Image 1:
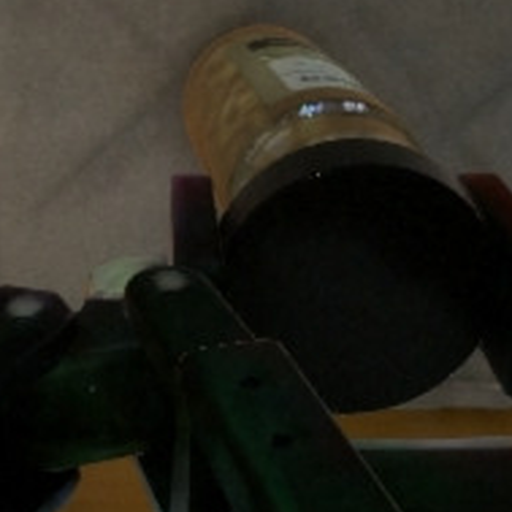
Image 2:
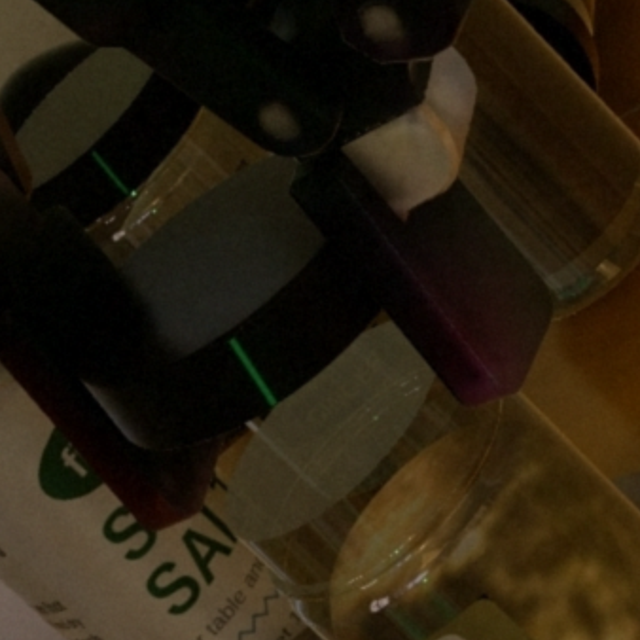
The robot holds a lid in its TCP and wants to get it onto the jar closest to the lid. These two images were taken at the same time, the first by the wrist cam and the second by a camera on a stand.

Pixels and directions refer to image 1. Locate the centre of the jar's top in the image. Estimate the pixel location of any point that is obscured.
[349, 227]

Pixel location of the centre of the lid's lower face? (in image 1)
[345, 264]

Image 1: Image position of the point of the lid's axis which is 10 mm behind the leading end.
[356, 295]

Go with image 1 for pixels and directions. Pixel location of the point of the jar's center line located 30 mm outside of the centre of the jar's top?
[406, 304]

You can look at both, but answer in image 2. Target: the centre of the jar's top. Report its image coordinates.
[330, 427]

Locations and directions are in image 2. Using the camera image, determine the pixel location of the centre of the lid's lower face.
[267, 324]

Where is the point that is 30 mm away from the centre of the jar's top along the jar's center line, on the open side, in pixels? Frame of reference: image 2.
[165, 269]

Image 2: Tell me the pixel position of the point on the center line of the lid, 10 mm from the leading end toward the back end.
[219, 263]

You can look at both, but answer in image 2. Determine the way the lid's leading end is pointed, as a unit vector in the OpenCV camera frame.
[0.54, 0.73, 0.42]

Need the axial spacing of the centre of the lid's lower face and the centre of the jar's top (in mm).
17.3 mm

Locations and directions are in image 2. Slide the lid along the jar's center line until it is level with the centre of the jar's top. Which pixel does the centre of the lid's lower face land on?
[362, 415]

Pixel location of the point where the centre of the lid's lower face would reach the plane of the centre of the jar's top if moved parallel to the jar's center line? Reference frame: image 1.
[318, 222]

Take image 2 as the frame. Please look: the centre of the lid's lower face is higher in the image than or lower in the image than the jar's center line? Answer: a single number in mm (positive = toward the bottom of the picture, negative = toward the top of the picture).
-3.8

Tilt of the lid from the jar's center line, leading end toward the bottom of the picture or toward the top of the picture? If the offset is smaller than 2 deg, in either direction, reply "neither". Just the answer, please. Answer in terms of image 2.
down

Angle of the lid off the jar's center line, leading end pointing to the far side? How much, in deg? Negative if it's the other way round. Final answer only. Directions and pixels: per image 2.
+1

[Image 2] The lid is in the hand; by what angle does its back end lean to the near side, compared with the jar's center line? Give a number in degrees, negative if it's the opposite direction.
+1

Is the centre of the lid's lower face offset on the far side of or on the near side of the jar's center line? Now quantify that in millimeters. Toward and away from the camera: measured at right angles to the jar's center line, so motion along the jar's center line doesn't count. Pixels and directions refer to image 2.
near side, 4.4 mm
